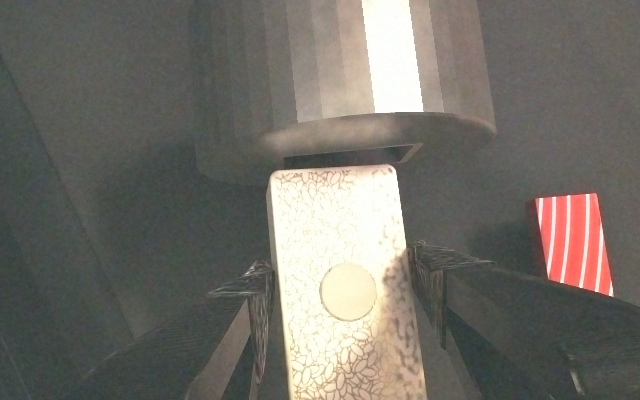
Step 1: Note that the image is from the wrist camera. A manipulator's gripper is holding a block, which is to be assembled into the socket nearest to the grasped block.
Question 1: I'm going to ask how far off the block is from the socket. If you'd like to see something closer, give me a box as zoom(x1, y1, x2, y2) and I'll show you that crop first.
zoom(150, 40, 510, 400)
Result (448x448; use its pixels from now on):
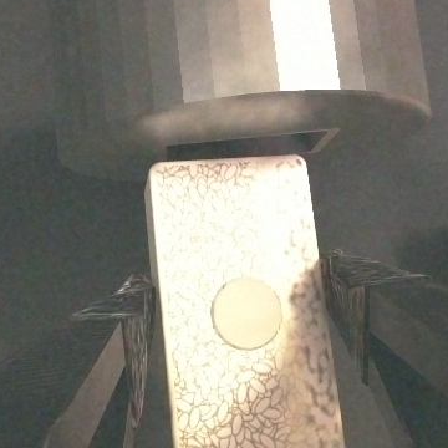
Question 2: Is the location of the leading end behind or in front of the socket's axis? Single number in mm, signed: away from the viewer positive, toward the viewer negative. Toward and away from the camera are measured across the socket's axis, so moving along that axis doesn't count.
-5
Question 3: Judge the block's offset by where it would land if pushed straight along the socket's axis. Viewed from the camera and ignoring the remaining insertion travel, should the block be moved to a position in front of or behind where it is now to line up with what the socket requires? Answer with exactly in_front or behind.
behind
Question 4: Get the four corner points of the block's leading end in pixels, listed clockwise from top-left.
[149, 161], [304, 152], [280, 177], [144, 185]
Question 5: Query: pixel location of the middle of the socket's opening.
[243, 149]
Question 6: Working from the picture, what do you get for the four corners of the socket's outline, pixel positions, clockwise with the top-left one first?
[164, 145], [329, 130], [310, 151], [167, 165]
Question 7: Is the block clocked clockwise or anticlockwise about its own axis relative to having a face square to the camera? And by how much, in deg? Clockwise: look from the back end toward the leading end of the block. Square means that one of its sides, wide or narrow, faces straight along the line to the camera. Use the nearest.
11° clockwise
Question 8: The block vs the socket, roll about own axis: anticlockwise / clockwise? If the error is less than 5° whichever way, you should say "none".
Clockwise
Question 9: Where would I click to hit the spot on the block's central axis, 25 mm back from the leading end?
[232, 270]
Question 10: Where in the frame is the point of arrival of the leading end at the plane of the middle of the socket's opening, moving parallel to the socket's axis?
[218, 147]
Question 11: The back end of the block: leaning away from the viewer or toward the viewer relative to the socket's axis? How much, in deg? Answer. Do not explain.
5° toward
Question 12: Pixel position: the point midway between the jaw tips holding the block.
[235, 272]
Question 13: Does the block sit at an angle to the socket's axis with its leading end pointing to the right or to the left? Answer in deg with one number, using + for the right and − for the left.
0
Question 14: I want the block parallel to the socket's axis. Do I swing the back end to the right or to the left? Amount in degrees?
0°
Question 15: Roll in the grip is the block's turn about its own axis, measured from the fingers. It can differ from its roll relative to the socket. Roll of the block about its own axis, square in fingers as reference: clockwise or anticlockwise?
Clockwise
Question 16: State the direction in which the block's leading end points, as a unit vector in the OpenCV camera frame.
[-0.10, -0.97, 0.22]
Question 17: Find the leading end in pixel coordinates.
[220, 169]
